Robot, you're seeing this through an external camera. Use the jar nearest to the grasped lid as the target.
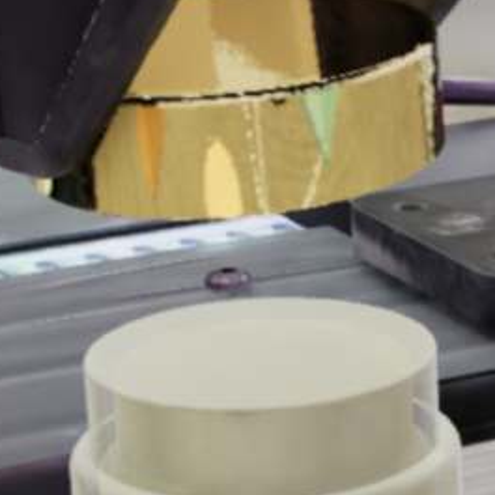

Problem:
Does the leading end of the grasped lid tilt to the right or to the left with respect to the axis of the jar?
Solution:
Right

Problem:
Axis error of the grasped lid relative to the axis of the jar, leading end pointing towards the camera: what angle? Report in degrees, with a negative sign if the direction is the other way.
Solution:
-3

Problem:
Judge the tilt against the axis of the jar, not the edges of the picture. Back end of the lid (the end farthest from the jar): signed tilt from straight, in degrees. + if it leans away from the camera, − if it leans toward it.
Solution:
-3°
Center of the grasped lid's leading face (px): (238, 152)
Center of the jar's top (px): (261, 349)
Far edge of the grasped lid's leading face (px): (235, 96)
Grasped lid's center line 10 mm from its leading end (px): (230, 79)
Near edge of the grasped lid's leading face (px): (242, 217)
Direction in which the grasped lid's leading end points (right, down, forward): [0.04, 0.91, 0.40]
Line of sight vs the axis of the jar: 72 deg
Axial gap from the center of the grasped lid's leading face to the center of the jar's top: 27.3 mm
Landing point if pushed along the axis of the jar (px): (249, 346)
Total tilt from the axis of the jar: 4 deg
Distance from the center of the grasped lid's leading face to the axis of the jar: 2.1 mm
